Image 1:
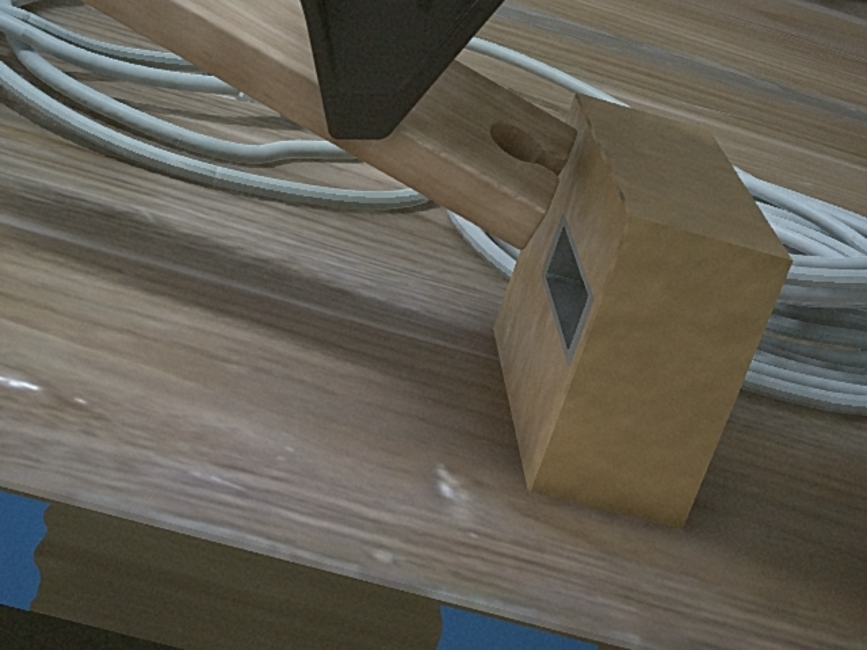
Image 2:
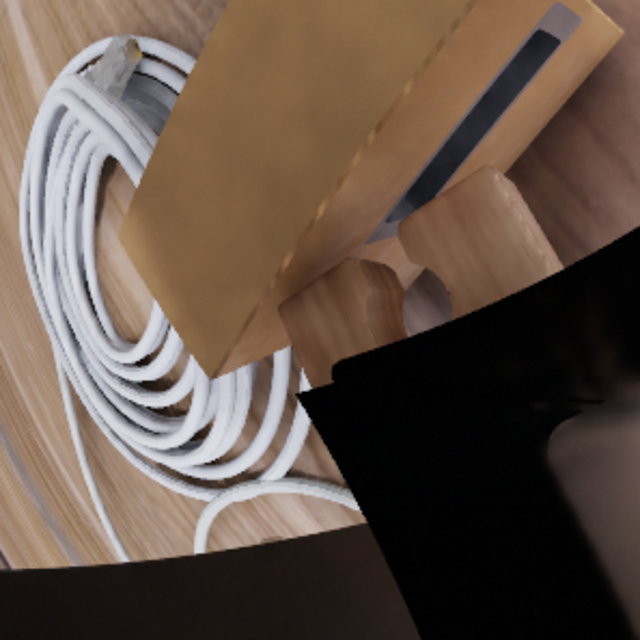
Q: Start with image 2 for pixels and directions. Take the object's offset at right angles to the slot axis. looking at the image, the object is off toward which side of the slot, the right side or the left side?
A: the left side
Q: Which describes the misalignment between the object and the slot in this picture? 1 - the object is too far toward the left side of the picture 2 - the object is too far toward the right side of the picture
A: 1
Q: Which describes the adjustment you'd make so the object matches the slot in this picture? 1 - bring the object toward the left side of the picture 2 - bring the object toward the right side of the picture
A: 2
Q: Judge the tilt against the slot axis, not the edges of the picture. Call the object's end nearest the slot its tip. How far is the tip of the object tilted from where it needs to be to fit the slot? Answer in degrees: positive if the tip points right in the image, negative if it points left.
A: +15°
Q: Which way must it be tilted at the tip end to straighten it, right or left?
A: left
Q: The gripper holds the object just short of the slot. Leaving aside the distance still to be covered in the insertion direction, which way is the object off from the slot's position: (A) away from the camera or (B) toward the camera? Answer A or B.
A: B
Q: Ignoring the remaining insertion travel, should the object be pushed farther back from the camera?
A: Yes.
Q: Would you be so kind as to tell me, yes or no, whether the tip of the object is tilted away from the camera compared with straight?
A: Yes
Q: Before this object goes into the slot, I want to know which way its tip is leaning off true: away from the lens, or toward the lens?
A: Away from the lens
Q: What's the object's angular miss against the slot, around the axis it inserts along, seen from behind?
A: 14 degrees clockwise
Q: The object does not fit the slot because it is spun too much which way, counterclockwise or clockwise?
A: clockwise
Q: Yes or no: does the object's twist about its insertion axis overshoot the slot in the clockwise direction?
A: Yes
